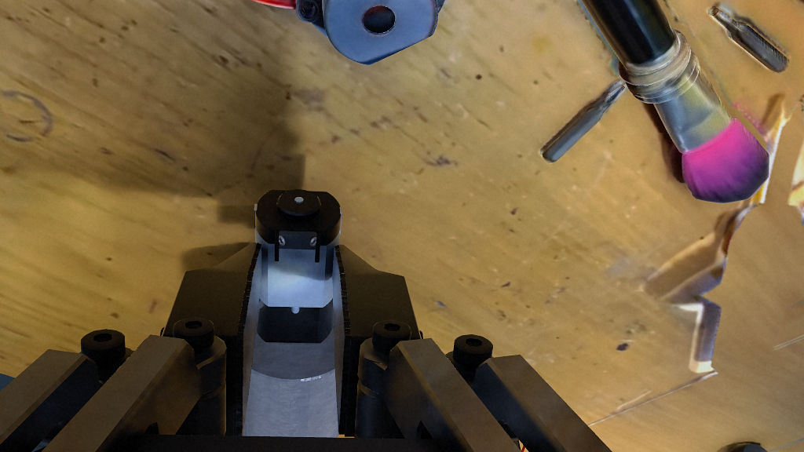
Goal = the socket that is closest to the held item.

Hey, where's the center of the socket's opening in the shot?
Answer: (294, 317)

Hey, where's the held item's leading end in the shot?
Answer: (295, 311)

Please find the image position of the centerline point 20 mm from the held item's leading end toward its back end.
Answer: (297, 252)

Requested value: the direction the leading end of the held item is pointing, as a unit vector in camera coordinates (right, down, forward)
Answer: [-0.11, 0.78, 0.62]

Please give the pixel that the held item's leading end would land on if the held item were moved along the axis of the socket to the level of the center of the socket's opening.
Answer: (295, 316)

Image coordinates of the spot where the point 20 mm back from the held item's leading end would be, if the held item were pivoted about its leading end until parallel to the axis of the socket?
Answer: (297, 261)

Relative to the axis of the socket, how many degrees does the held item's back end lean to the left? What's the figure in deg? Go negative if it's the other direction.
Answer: 0

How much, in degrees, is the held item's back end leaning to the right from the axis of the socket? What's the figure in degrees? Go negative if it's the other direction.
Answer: 0

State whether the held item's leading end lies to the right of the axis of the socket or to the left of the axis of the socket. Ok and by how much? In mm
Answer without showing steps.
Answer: 0 mm

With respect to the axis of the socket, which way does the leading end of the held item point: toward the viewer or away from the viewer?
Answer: Toward

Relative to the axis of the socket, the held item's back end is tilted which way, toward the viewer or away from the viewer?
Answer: Away
